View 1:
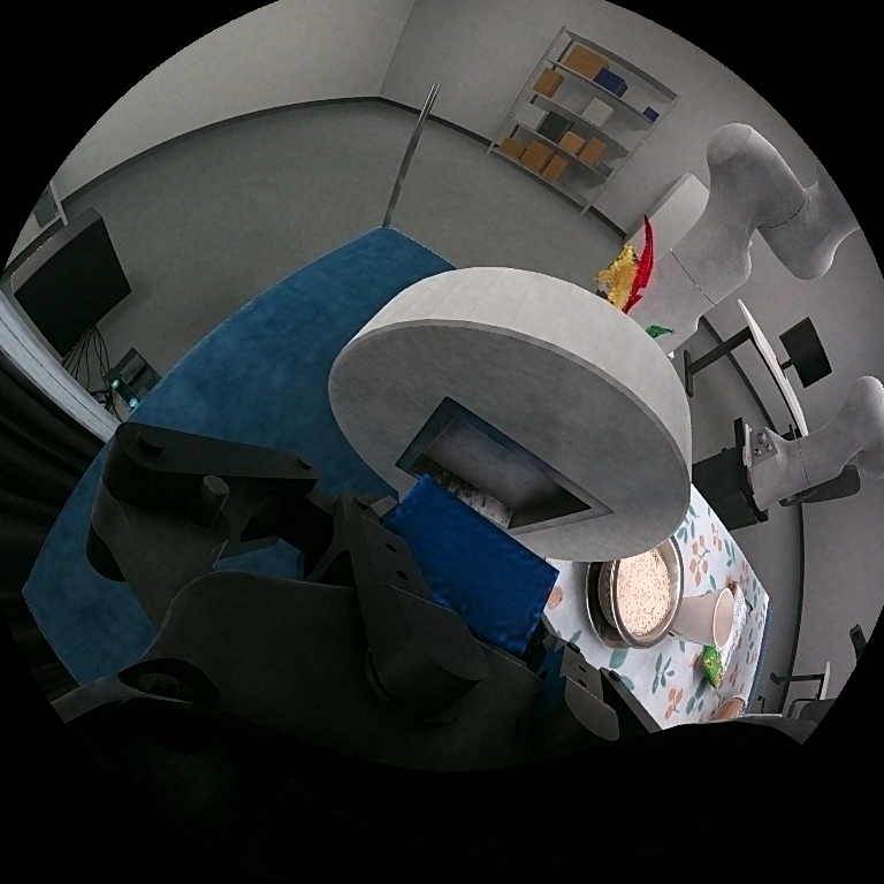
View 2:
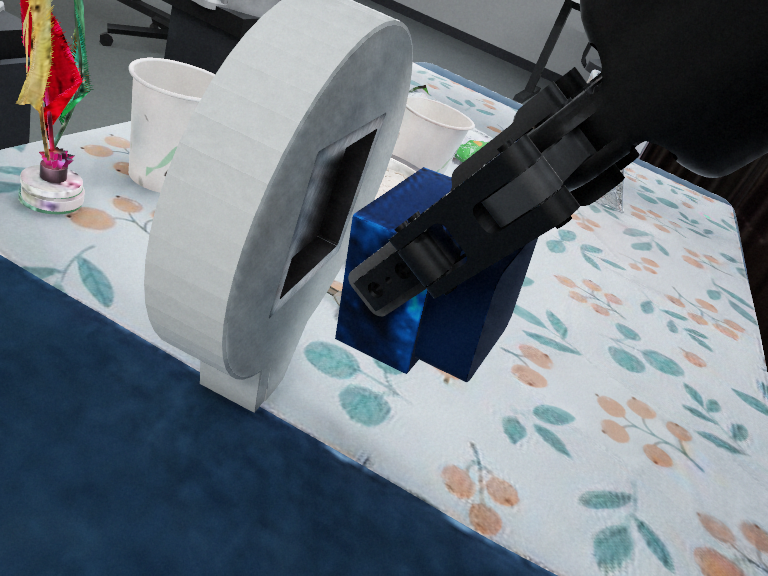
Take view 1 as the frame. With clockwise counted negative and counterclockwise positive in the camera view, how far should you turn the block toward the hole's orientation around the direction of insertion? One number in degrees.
-6°
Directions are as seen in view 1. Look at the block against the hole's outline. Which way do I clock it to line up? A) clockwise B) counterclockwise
A
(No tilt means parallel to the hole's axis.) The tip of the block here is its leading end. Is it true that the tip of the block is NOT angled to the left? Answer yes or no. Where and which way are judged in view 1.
yes
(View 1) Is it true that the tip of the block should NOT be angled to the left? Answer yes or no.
no
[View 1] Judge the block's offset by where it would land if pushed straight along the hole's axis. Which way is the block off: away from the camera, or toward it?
away
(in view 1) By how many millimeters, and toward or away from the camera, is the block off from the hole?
10.0 mm away from the camera.
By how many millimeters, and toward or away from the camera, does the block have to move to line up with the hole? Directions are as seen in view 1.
10.0 mm toward the camera.
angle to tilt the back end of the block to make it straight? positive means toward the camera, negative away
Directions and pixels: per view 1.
-10°
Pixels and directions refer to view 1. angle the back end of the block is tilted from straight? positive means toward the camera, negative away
+10°
